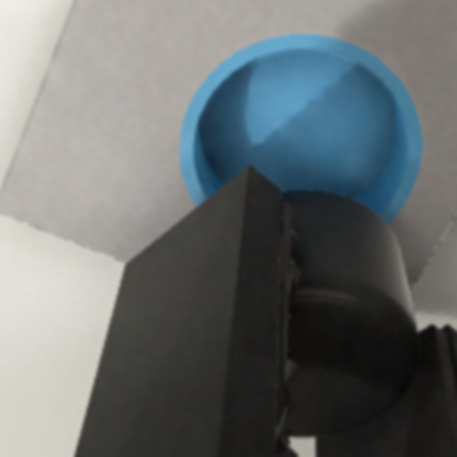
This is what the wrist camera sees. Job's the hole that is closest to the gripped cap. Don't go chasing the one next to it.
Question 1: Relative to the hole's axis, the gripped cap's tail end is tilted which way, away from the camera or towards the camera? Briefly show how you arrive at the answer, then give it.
If it were straight, the gripped cap would be seen about 29° from end-on
It's seen about 41° from end-on
Its tail end leans 41 - 29 = 12° away from the camera, so its leading end points towards the camera
Answer: away
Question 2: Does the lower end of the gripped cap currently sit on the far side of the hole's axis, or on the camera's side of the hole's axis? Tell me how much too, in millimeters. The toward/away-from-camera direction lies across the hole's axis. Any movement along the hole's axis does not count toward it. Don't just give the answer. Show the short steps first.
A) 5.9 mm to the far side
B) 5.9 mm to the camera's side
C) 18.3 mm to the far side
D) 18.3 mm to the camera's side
Leading end at (301, 268), hole at (301, 153)
Gap along the axis ≈ 7.2 mm
Pushed straight in, it lands at (299, 249)
Its miss has a component of 95.1 px away from the camera
Scale that way ≈ 5.21 px/mm
Offset = 95.1 / 5.21 = 18.3 mm
Answer: C
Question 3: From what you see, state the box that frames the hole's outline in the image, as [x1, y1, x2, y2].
[193, 48, 408, 248]
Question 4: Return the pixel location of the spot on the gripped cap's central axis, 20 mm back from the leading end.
(308, 354)
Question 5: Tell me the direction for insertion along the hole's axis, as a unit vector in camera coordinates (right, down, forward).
[-0.02, -0.39, 0.92]
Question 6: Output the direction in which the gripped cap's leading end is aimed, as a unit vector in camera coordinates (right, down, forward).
[-0.03, -0.57, 0.82]
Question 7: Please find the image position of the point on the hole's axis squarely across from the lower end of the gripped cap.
(303, 169)
